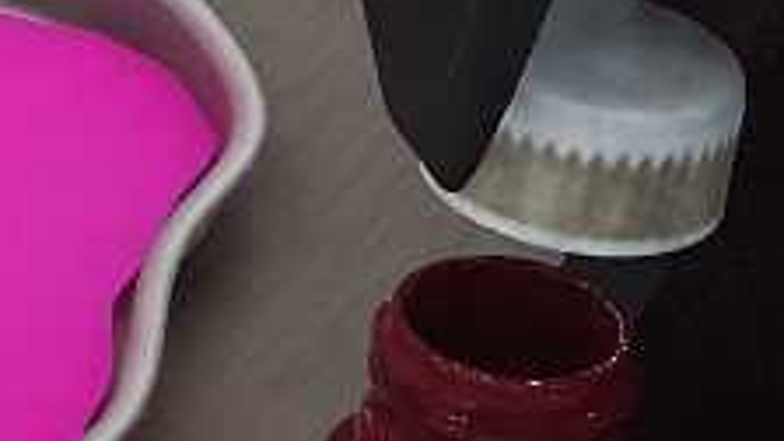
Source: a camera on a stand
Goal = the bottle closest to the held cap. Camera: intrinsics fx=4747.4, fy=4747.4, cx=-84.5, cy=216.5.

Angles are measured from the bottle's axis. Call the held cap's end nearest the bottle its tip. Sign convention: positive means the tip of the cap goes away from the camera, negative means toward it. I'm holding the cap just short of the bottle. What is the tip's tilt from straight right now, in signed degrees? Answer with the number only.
-3

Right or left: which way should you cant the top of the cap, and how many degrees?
Left, 2 degrees

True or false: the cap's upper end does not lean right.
false

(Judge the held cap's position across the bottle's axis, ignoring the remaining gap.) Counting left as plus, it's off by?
-3.4 mm

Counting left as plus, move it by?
3.4 mm

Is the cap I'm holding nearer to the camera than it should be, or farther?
It's farther than it should be.
